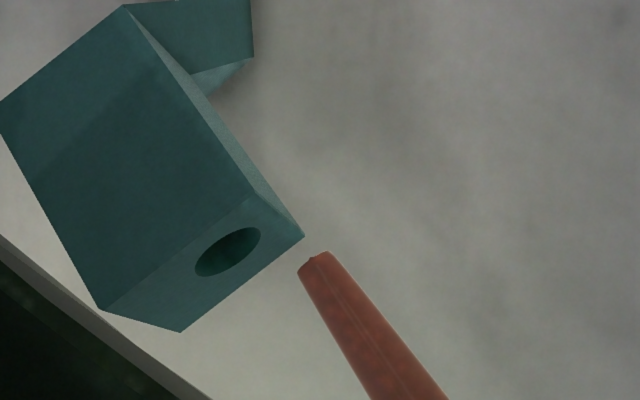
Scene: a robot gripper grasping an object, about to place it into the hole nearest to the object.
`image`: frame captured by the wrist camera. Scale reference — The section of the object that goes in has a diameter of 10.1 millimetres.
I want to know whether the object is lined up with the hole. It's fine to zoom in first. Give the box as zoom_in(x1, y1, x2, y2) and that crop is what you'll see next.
zoom_in(70, 80, 390, 400)
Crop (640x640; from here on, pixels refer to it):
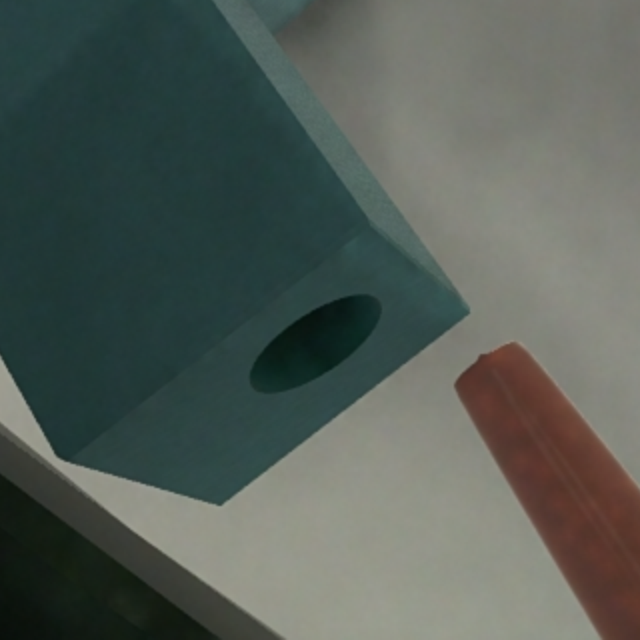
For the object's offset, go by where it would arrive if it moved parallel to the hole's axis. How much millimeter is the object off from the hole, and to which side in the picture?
9.7 mm to the right
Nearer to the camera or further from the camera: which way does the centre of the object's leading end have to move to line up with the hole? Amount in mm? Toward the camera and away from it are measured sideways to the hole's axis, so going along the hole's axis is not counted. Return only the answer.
nearer, 3.5 mm
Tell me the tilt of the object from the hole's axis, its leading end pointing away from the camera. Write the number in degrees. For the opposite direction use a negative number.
-9
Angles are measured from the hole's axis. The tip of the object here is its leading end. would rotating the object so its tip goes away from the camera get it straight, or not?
yes
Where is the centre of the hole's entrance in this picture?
[316, 344]
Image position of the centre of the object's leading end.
[479, 354]
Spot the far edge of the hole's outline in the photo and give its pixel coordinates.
[335, 366]
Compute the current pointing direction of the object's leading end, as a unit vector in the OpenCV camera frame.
[-0.56, -0.79, 0.24]
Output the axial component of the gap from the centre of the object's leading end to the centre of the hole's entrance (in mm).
6.8 mm
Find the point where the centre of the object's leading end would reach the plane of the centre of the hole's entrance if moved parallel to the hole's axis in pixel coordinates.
[431, 287]
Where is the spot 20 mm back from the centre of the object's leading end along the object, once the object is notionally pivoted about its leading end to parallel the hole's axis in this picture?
[634, 569]
